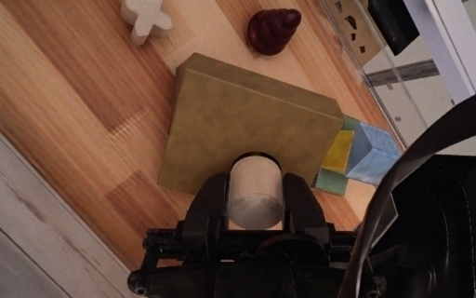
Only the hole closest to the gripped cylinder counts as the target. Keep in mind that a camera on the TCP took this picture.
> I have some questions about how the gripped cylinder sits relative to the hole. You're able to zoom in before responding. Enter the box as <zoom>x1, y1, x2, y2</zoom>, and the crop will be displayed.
<zoom>190, 140, 300, 250</zoom>
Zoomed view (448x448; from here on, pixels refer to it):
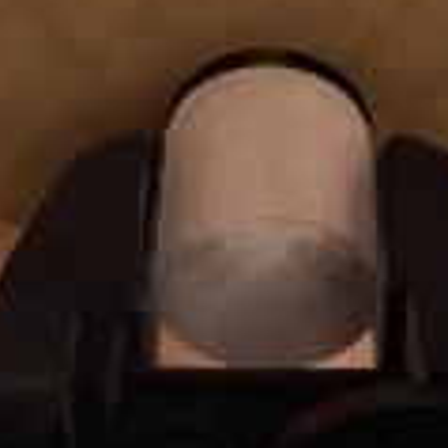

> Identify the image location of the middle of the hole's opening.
[267, 138]

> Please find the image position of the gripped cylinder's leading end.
[267, 142]

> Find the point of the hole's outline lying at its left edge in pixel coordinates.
[163, 134]

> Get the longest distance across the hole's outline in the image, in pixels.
209 px

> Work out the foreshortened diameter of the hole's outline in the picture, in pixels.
173 px

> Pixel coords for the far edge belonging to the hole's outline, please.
[264, 221]

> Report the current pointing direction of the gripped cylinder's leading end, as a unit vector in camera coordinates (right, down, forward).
[0.04, -0.61, 0.79]

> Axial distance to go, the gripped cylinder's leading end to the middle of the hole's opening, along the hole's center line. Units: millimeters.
4.3 mm

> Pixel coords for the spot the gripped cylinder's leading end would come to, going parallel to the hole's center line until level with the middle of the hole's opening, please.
[268, 125]

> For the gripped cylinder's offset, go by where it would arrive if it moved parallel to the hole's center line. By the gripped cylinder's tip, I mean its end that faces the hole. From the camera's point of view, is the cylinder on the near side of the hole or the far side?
The near side.

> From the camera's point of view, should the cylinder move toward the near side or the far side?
Toward the far side.

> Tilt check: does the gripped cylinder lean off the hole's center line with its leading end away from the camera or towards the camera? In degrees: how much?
Towards, 7 deg

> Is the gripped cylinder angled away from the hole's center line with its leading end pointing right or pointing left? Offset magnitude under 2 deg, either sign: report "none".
none
